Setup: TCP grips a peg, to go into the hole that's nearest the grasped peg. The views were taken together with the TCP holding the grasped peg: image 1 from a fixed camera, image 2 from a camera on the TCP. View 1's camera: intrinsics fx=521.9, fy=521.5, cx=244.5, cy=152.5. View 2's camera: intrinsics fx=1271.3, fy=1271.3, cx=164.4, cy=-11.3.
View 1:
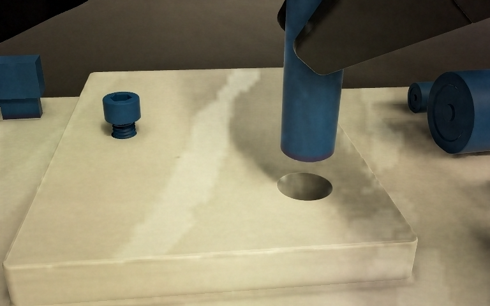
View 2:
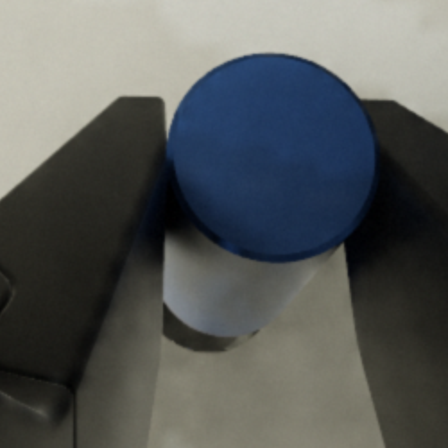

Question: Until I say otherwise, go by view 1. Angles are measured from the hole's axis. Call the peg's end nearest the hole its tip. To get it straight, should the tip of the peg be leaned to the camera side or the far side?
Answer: Lean it 7° to the camera side.
